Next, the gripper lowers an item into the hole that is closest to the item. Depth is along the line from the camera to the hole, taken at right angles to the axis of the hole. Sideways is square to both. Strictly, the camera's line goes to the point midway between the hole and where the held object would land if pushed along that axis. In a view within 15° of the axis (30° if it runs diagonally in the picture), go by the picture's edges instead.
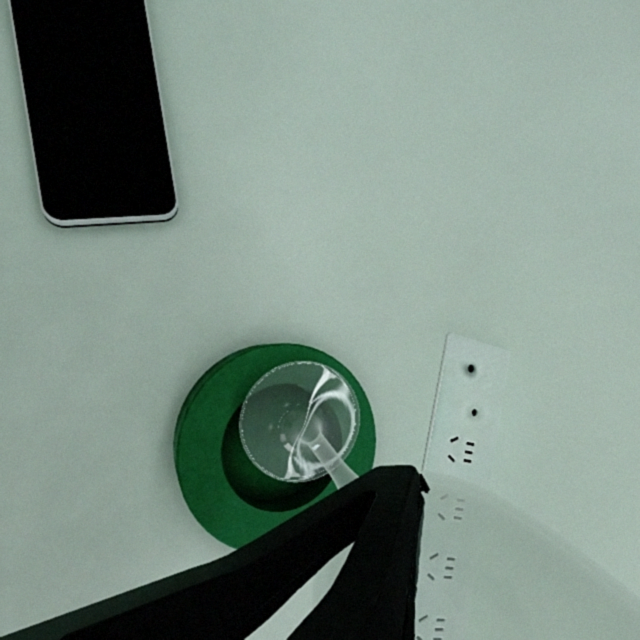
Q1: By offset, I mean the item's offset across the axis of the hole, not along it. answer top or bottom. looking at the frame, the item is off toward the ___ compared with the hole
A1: top
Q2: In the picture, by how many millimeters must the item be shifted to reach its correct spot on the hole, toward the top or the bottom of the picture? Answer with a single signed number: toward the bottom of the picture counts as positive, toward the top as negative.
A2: +16.7 mm
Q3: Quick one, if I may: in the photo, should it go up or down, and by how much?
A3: Down, 16.7 mm
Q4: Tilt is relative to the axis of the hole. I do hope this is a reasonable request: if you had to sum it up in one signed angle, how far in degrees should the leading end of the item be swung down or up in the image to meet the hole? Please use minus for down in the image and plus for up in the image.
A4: -10°
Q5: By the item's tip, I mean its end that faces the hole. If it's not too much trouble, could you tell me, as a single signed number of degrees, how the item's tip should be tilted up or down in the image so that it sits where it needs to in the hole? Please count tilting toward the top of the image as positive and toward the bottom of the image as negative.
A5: -10°
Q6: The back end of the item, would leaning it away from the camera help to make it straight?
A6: Yes
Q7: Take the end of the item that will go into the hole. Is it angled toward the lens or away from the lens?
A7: Away from the lens
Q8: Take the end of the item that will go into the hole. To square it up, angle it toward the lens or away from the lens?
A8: Toward the lens
